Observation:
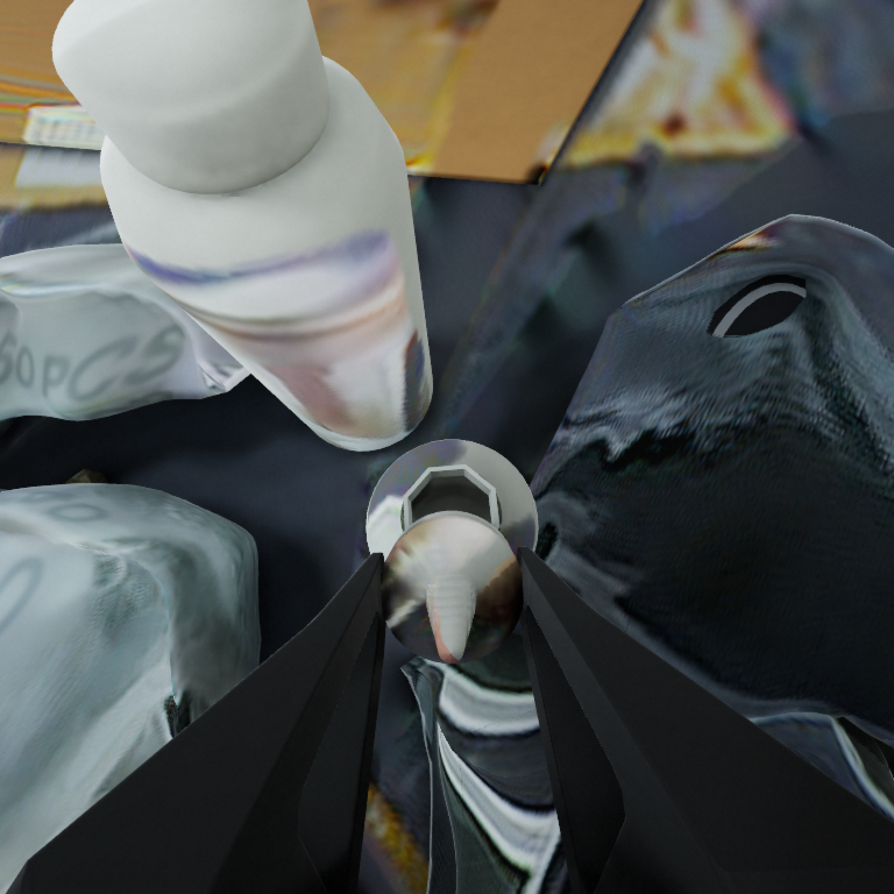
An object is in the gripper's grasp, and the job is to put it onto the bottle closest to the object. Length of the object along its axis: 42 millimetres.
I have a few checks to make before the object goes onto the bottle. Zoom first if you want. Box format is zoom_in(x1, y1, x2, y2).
zoom_in(300, 430, 660, 790)
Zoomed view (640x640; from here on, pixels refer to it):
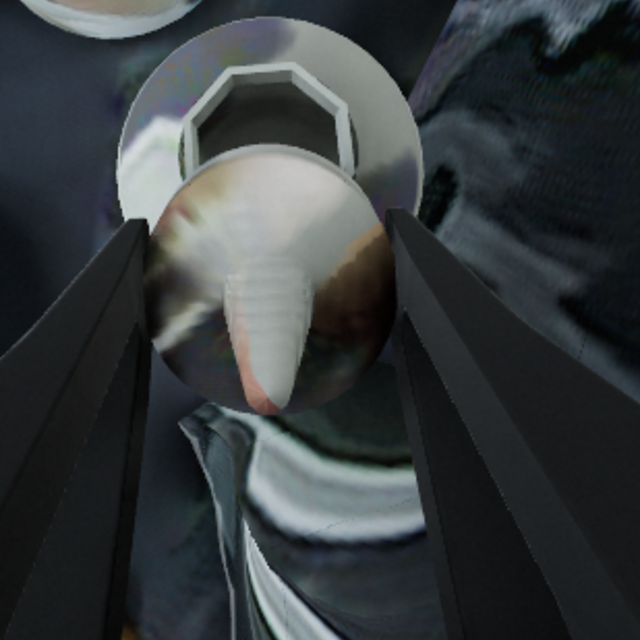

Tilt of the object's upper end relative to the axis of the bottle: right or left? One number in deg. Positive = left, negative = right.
0
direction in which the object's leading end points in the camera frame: [0.01, -0.02, 1.00]
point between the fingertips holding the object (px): (267, 242)
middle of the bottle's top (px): (268, 145)

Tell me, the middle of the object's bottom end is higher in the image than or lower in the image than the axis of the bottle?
lower

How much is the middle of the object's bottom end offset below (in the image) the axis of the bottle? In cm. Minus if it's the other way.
+1.86

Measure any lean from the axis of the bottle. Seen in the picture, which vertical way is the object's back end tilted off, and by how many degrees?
Down, 17°

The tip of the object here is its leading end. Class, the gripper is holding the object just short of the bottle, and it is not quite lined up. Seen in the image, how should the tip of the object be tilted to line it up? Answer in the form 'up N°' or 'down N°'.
down 17°
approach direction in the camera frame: [0.02, 0.28, 0.96]
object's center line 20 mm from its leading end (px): (268, 308)
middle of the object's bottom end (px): (269, 257)
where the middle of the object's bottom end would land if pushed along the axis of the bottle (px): (269, 256)

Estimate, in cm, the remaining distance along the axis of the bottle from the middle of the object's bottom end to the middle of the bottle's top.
Unclear when looking along the axis: about 0.00 to 1.10 cm. A side view would settle it.
